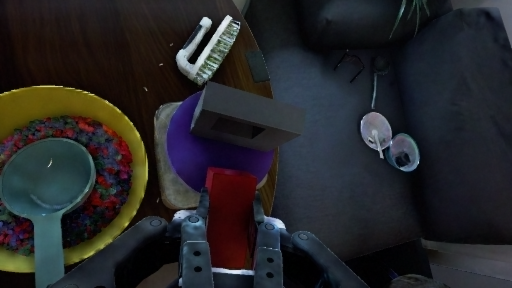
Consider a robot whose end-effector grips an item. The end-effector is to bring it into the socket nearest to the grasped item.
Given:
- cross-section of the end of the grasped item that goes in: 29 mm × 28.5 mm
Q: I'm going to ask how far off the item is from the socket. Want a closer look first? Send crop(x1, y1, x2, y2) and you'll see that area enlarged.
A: crop(130, 48, 370, 288)
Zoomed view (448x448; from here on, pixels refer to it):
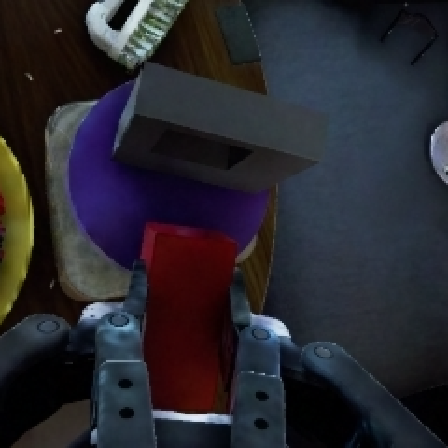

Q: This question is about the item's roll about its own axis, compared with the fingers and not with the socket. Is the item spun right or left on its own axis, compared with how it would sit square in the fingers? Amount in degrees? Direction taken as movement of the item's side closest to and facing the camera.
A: 8.6° right

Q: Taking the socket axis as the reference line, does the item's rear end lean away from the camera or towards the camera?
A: away

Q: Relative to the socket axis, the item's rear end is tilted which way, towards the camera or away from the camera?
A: away

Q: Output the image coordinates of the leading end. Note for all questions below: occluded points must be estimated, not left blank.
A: (190, 231)

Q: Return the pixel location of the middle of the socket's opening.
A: (199, 151)

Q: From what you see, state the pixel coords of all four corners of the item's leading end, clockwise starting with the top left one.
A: (145, 221), (218, 230), (239, 242), (155, 233)

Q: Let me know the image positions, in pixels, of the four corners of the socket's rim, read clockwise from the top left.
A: (166, 128), (254, 151), (227, 170), (149, 151)

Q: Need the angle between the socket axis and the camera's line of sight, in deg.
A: 72.7

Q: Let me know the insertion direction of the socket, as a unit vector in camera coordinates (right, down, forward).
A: [0.15, -0.95, 0.26]

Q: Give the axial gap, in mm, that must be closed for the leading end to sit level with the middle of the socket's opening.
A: 30 mm

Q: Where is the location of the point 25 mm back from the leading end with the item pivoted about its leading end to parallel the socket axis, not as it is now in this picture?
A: (177, 301)

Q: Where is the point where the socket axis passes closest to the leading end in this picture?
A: (185, 230)
